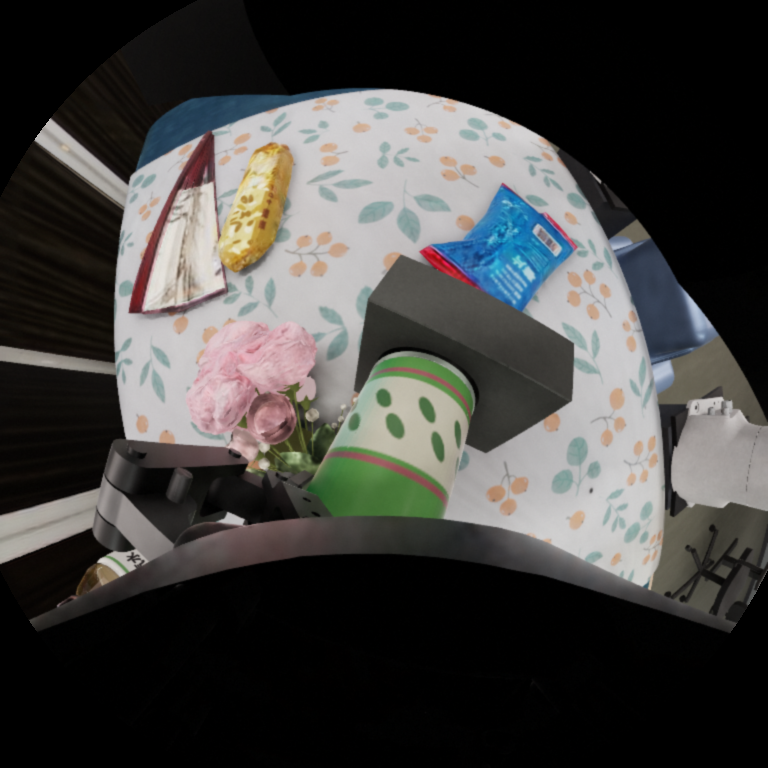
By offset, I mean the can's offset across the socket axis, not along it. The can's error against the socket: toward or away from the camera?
Toward
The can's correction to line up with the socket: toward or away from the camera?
Away
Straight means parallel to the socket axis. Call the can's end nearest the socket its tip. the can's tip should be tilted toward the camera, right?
yes
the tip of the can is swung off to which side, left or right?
left
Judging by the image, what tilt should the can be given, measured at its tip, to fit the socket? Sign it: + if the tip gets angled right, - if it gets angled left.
2°
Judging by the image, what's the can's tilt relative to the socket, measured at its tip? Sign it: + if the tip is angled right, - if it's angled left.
-2°
